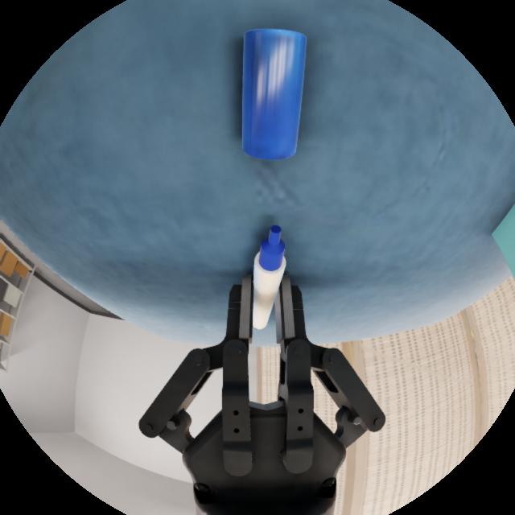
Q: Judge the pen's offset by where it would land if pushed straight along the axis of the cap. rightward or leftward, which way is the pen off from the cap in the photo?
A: rightward
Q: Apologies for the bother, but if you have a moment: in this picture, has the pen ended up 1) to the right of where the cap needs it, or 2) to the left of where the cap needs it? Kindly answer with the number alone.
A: 1
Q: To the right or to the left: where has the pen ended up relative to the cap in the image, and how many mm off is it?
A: To the right, 4 mm
